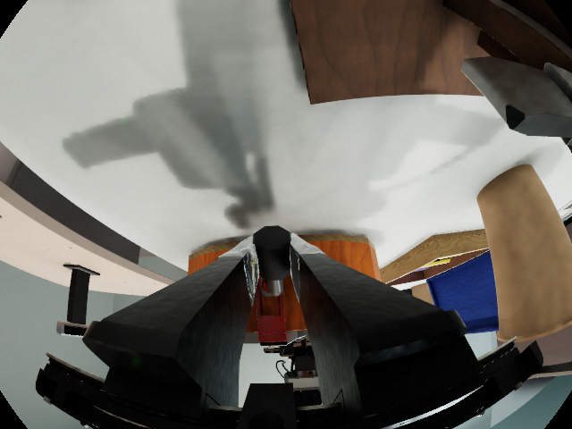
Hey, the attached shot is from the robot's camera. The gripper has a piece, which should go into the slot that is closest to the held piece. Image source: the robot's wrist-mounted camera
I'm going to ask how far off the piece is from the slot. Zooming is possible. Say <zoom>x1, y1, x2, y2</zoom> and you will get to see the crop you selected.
<zoom>220, 230, 320, 330</zoom>
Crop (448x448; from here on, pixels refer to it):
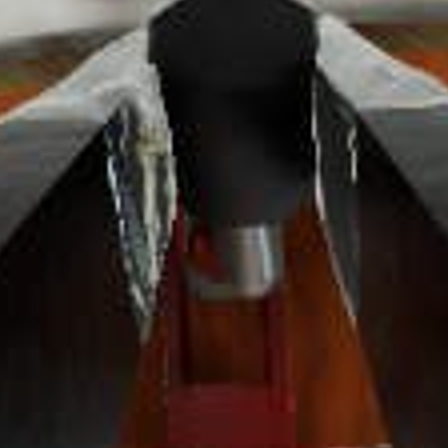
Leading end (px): (253, 281)
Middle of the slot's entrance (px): (222, 292)
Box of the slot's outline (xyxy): [180, 199, 267, 387]
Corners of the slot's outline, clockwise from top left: (180, 205), (256, 199), (267, 383), (188, 387)
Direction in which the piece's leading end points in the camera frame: [0.02, 0.81, 0.59]
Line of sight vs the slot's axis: 13 deg
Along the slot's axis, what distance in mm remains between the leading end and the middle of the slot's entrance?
Can't tell exactly from nearly end-on: roughly 0 to 15 mm. A look from the side would help.
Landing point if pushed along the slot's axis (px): (258, 285)
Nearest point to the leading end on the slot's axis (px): (216, 289)
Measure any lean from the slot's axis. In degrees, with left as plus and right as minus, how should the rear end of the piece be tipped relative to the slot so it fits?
+5°
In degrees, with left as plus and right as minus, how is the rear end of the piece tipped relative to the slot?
-5°
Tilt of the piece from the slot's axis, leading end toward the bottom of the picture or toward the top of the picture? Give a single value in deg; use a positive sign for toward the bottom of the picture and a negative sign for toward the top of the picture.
+28
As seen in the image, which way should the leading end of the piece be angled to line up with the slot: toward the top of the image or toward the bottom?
top
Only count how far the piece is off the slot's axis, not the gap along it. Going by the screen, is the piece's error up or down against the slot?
The error is up on the screen.
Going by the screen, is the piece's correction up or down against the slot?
The correction is down on the screen.
